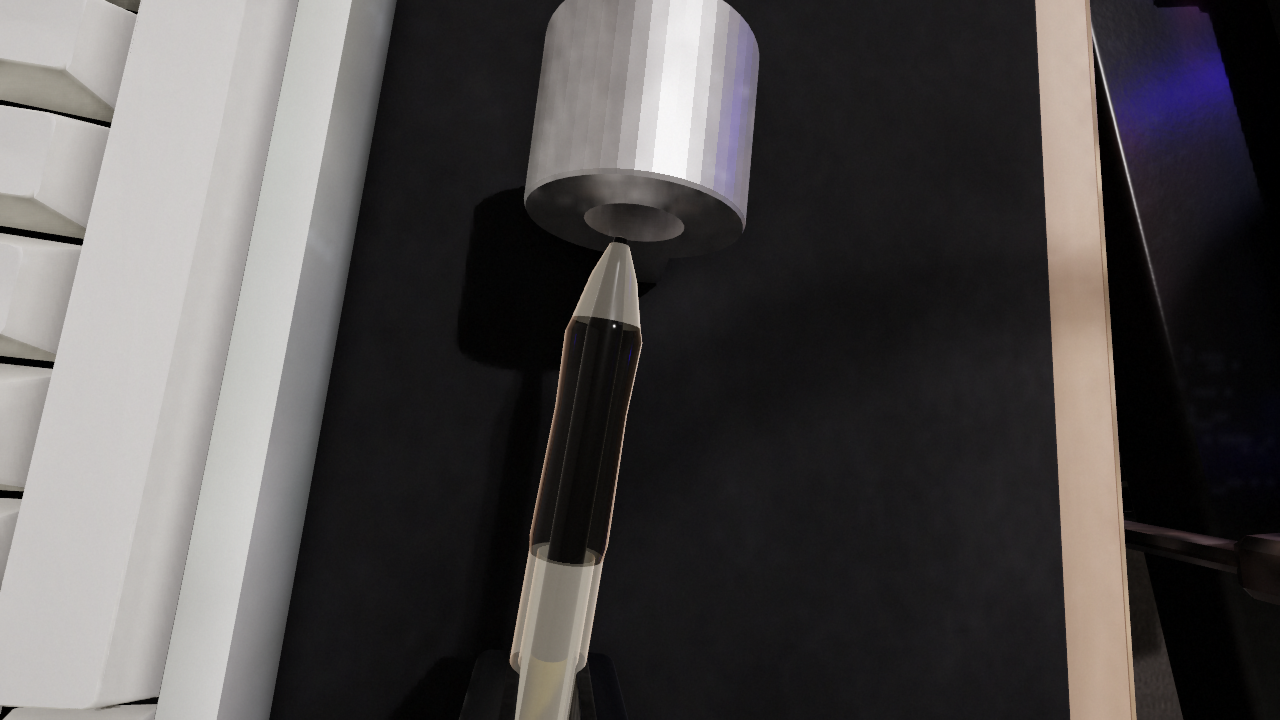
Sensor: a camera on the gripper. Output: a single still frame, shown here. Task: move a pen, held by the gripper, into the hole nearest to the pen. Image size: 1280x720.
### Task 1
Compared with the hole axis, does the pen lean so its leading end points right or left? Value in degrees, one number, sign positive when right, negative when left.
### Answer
3

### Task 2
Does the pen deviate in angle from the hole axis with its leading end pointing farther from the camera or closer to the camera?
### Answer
Closer
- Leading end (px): x=621, y=236
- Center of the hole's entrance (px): x=634, y=224
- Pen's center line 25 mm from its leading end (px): x=592, y=399
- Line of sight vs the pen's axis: 73°
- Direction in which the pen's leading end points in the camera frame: [0.16, -0.98, 0.08]
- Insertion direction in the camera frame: [0.10, -0.99, 0.12]
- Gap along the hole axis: 2.1 mm
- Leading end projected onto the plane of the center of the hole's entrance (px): x=622, y=223
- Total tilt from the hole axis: 4°
